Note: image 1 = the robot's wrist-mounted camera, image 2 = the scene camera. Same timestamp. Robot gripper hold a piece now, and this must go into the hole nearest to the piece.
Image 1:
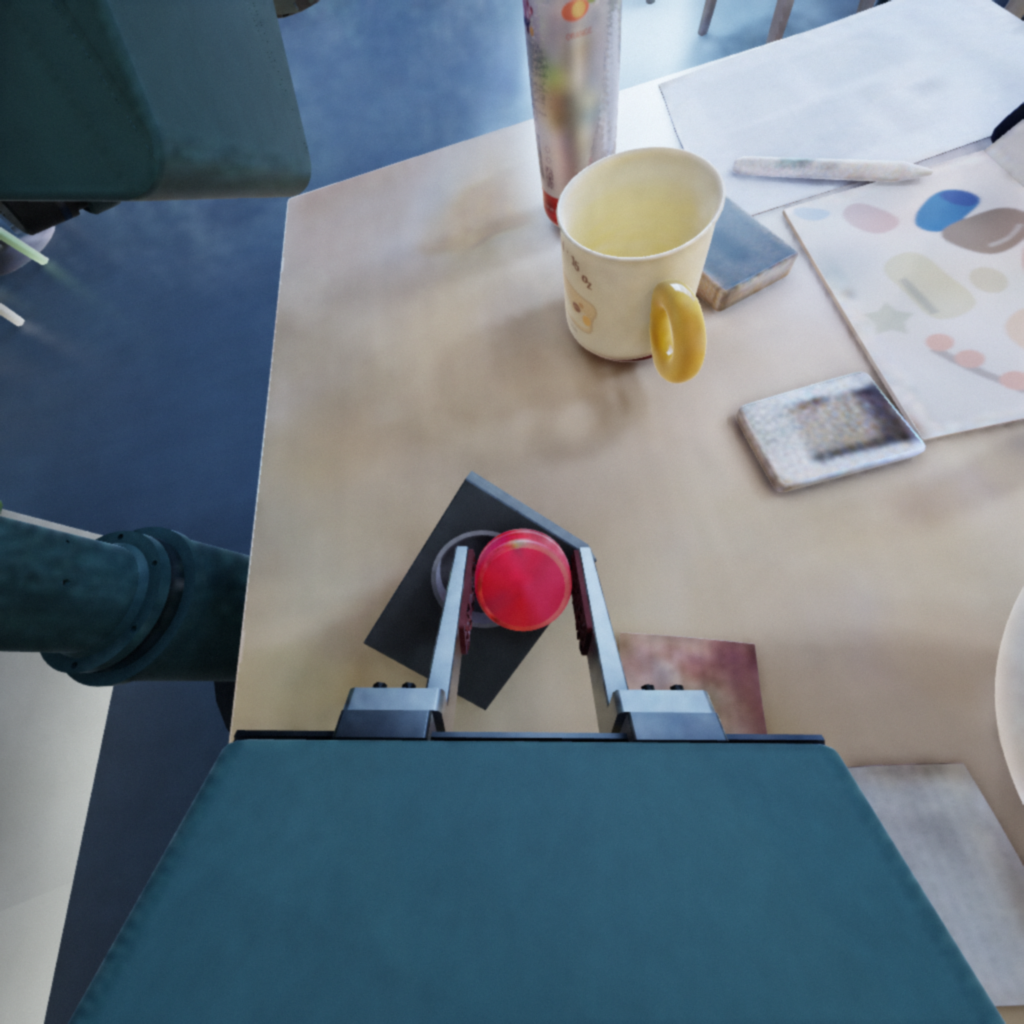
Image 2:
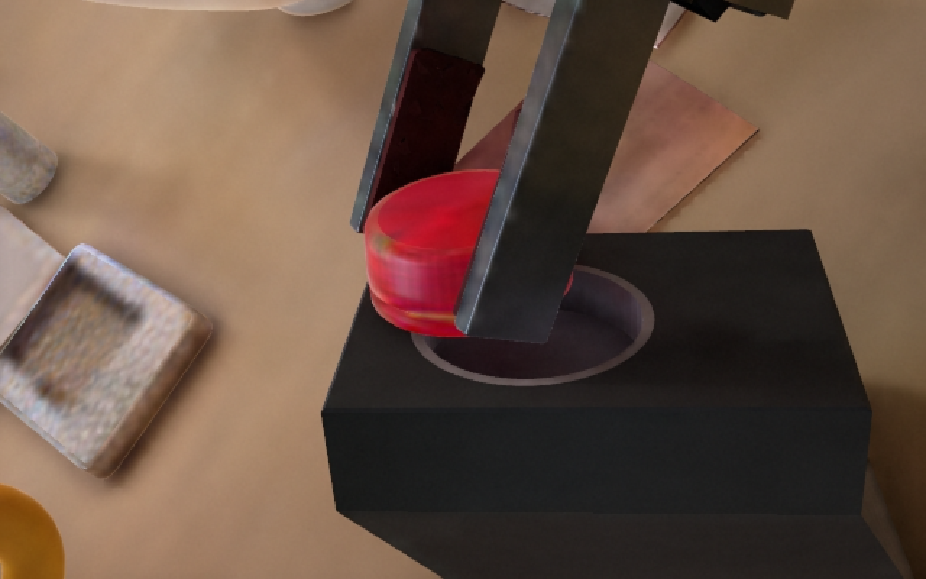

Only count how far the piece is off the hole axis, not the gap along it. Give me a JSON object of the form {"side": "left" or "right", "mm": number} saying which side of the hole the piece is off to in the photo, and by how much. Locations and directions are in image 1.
{"side": "right", "mm": 17.1}
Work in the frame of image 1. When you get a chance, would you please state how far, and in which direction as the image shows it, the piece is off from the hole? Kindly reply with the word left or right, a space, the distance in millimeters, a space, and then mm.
right 17.1 mm
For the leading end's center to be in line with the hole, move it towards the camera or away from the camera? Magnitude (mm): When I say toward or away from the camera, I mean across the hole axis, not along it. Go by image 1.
5.3 mm away
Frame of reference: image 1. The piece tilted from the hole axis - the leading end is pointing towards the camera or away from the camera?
away
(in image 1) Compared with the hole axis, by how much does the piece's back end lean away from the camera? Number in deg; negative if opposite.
-2.9
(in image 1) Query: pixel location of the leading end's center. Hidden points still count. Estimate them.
(522, 573)
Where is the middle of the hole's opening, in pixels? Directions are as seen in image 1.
(483, 580)
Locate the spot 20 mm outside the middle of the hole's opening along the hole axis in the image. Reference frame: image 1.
(479, 601)
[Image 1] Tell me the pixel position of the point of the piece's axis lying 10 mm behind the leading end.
(522, 581)
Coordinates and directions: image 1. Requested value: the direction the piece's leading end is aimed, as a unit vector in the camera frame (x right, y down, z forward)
[0.01, -0.19, 0.98]
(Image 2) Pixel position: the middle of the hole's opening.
(531, 318)
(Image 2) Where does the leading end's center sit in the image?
(471, 283)
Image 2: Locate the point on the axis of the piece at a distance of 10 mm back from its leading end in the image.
(465, 240)
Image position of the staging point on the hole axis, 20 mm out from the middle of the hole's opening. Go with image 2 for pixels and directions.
(526, 225)
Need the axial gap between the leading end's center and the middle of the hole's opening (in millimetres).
1.0
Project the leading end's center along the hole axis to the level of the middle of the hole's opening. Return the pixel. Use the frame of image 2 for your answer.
(472, 287)
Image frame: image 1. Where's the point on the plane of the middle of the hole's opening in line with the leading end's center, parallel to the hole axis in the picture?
(522, 572)
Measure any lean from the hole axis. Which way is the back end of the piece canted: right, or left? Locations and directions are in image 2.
It's canted left.
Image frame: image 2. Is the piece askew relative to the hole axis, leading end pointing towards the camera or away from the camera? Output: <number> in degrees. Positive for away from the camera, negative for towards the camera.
+1.1
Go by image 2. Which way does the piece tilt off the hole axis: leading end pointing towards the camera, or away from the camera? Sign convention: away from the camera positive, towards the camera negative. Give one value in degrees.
+1.1
